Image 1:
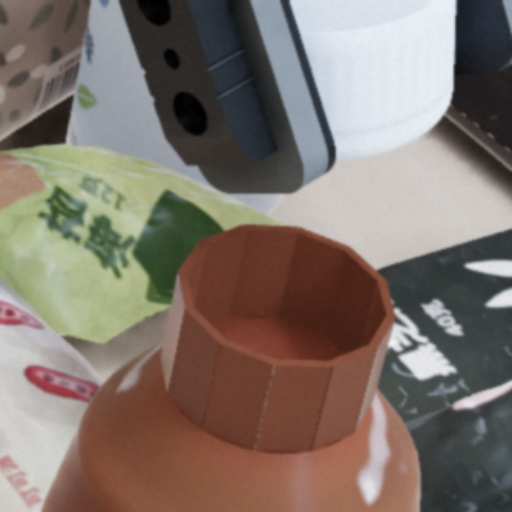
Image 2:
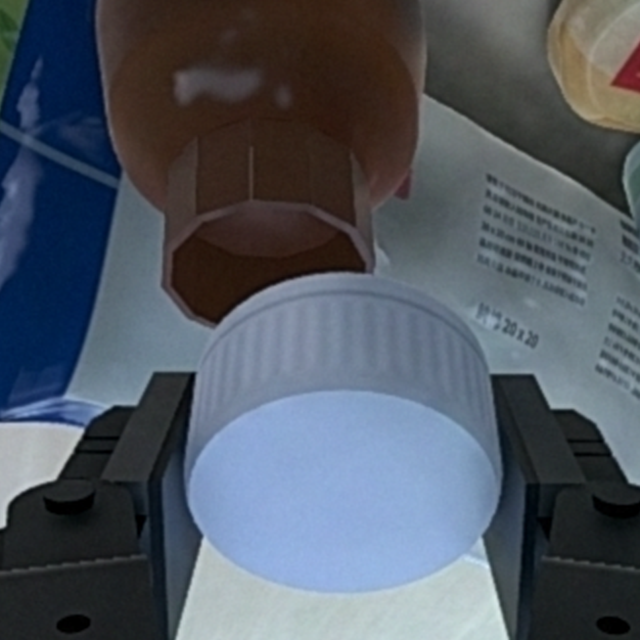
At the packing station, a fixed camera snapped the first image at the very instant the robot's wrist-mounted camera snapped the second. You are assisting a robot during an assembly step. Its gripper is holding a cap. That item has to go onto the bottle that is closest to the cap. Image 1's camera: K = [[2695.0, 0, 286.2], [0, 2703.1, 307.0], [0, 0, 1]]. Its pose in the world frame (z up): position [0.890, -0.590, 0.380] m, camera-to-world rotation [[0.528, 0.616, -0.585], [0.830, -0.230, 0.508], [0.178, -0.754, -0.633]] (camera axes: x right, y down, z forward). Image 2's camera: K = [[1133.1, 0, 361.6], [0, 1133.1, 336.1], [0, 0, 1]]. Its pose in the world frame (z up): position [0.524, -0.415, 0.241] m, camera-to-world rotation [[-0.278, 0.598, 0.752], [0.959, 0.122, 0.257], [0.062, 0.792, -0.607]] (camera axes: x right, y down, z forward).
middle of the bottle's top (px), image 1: (287, 293)
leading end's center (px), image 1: (320, 96)
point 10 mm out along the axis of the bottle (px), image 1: (299, 242)
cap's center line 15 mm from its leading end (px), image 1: (321, 5)
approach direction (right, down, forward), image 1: [-0.18, 0.75, 0.63]
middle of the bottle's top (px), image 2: (268, 275)
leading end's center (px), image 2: (343, 381)
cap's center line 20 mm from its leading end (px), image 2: (343, 495)
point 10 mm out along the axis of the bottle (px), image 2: (269, 326)
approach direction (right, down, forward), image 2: [-0.06, -0.79, 0.61]
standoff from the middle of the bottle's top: 26.9 mm
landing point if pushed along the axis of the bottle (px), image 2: (334, 233)
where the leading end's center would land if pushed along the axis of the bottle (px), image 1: (288, 237)
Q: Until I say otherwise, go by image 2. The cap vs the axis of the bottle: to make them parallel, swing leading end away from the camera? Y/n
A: no
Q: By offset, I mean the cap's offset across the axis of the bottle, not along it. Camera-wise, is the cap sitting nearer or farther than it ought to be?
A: nearer
